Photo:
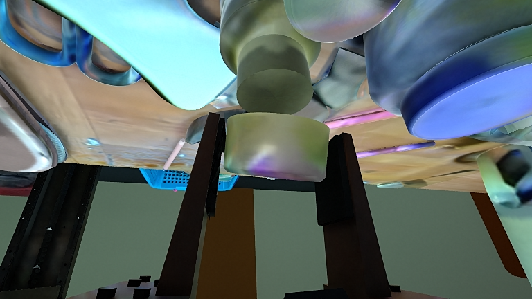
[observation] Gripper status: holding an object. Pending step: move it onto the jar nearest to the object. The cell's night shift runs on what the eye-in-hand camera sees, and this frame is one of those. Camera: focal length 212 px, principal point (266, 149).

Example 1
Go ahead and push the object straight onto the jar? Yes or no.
No. Tilt the object's back end 10.9° right and 18.2° closer to the camera, pivoting on its leading end. Then push it straight on.
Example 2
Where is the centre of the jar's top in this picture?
(275, 97)
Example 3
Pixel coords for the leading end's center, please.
(277, 127)
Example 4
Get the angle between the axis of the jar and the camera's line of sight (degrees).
51.7°
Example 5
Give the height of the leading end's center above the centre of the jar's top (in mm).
18 mm
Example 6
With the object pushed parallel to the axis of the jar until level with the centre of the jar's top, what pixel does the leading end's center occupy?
(274, 97)
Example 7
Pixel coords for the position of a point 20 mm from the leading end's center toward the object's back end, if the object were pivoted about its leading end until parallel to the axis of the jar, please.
(281, 167)
